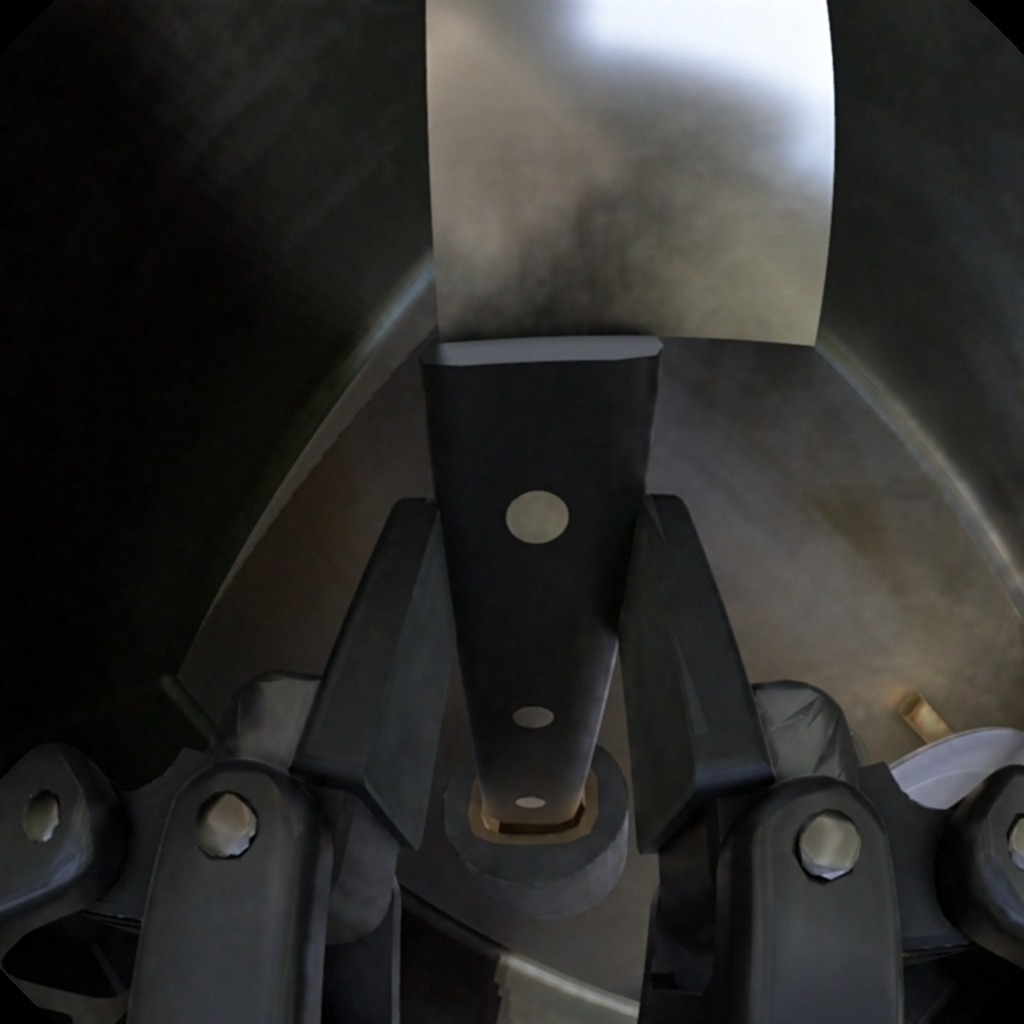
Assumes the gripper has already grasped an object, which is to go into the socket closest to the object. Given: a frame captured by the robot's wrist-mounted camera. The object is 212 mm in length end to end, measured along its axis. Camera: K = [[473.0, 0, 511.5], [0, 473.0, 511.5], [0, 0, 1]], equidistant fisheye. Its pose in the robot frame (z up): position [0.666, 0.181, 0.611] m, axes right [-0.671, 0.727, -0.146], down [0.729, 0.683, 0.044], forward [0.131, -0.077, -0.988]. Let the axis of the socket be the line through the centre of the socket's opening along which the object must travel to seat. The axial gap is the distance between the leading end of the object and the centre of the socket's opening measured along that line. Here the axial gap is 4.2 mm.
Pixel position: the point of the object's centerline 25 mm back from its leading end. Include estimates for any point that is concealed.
x=532, y=752
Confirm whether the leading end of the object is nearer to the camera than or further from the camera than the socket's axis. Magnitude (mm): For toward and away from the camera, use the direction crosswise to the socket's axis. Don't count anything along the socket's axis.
Further, 0.2 mm
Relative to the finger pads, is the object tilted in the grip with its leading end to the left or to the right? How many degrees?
0 degrees
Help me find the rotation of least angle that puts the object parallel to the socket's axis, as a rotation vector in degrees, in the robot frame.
[7, -1, 8]
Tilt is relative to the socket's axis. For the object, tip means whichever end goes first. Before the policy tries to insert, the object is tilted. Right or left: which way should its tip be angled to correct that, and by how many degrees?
Right, 7 degrees
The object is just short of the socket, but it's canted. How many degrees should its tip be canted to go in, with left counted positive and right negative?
-7°
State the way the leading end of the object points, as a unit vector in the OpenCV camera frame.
[0.03, 0.83, 0.55]
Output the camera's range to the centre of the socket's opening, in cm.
14.2 cm
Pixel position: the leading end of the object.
x=531, y=791
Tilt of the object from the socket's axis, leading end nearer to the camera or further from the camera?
Further
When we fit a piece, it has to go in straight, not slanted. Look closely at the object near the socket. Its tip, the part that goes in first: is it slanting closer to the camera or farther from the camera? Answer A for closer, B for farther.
B
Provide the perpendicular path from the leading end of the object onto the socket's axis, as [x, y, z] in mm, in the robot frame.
[0.3, -0.1, 0.3]
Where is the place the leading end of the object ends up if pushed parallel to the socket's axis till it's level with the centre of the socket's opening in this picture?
x=533, y=798
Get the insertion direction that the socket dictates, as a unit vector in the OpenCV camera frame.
[0.17, 0.87, 0.45]
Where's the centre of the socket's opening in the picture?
x=532, y=799
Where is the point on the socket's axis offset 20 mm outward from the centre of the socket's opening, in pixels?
x=521, y=764
